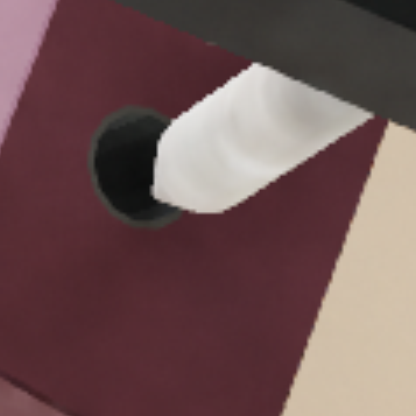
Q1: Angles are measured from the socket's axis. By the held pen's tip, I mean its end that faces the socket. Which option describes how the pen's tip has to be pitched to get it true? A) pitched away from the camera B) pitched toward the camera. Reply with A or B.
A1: B

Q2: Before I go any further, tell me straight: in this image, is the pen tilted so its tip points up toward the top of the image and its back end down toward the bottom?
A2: No

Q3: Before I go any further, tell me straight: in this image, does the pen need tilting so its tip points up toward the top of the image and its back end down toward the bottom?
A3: Yes

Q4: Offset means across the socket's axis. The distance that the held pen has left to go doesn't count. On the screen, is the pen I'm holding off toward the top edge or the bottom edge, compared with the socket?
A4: bottom

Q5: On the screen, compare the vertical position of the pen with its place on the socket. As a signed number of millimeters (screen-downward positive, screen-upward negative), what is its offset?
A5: +3 mm

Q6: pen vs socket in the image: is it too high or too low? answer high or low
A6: low
